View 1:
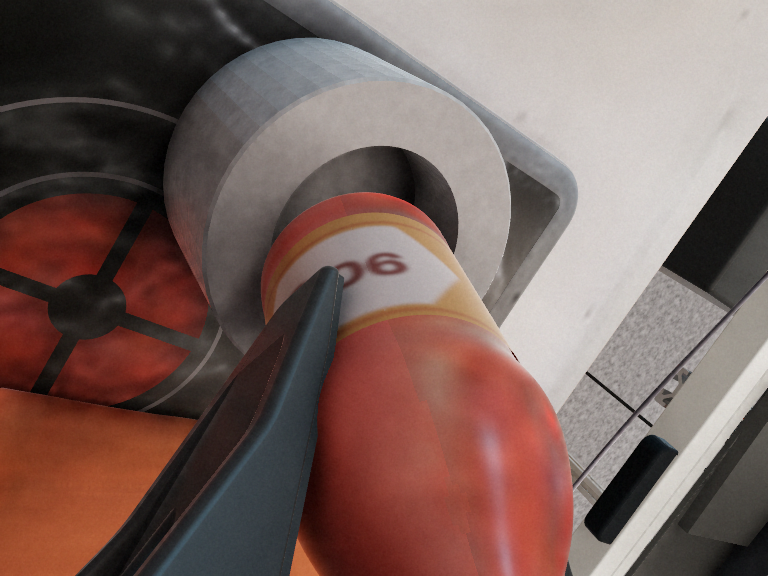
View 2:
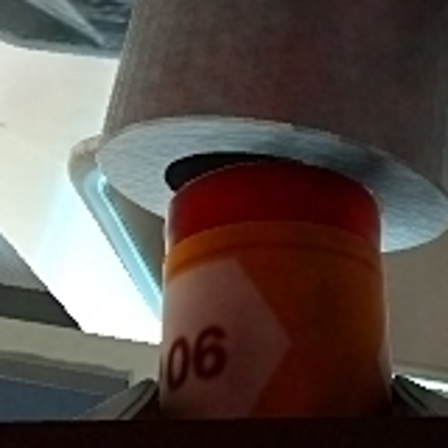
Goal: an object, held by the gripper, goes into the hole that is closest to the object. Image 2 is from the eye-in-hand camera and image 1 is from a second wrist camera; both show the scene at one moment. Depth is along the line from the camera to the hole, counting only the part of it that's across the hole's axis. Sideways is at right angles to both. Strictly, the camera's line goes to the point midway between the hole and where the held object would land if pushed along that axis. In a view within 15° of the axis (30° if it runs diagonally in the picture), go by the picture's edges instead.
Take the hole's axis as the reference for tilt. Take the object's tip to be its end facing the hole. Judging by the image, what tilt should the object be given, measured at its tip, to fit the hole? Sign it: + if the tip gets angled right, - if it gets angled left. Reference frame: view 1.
-10.3°

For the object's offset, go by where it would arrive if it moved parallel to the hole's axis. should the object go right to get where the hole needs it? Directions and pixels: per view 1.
yes

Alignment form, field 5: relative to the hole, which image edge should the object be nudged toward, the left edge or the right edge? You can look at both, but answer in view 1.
Right edge

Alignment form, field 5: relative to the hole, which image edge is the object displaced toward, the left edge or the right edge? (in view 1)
Left edge

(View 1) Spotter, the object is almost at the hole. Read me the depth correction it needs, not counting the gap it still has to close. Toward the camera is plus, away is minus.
+0.8 mm

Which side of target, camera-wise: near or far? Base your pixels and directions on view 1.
Far.
